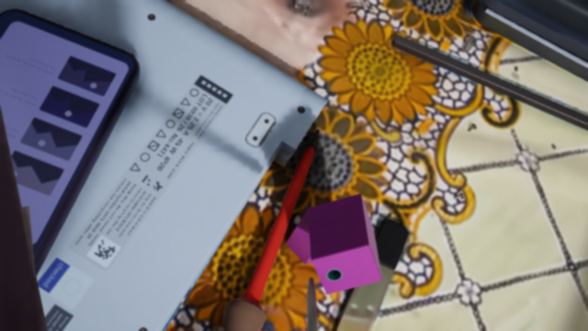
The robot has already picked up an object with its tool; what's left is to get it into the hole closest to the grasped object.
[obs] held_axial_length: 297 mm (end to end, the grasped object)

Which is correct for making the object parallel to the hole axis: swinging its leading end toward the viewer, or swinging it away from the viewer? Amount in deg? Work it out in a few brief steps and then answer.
If it were straight, the object would be seen about 44° from end-on
It's seen about 34° from end-on
Its tail end leans 44 - 34 = 10° toward the viewer, so its leading end points away from the viewer
=> 10° toward
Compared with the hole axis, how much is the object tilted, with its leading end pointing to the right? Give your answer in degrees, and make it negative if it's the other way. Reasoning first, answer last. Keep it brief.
Leading end at [311, 277]
20 mm back along its center line: [312, 307]
If it were straight, that would be at [313, 313]
The difference has a component of 0.5 px to the left
At about 2.54 px/mm, that's 0.5 / 2.54 = 0.2 mm
Its tail end leans asin(0.2 / 20) = 1° that way, so its leading end points to the right
=> 1
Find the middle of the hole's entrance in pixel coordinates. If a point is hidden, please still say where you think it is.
[334, 275]
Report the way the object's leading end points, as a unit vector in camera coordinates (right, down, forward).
[0.00, -0.42, 0.91]
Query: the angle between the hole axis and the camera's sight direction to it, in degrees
44
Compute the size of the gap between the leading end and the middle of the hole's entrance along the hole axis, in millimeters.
1.0
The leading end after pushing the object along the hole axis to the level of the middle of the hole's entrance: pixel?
[311, 276]
